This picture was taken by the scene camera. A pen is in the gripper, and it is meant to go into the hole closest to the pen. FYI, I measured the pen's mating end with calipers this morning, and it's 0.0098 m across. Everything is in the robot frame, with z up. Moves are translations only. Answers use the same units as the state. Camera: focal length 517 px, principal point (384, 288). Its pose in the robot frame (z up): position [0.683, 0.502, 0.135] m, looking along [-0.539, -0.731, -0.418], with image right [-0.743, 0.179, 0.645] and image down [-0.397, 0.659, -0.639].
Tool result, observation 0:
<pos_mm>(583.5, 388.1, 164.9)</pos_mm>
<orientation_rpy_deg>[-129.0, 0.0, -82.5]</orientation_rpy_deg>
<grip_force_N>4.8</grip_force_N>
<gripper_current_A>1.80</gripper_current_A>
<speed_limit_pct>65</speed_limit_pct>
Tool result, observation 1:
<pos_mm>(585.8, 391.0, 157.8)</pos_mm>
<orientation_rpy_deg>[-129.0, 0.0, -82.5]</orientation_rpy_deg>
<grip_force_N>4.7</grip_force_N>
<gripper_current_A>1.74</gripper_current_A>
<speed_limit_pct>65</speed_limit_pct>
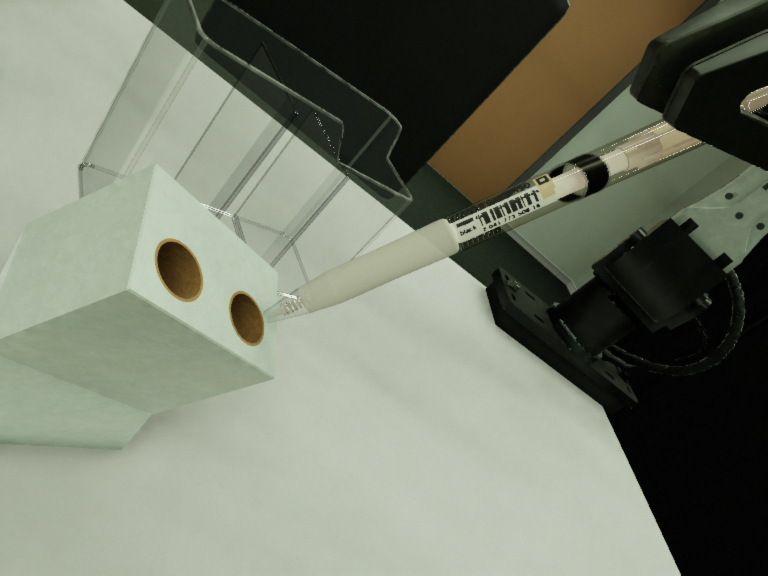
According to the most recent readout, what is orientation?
[-129.0, 0.0, -82.5]
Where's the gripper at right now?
(585.8, 391.0, 157.8)
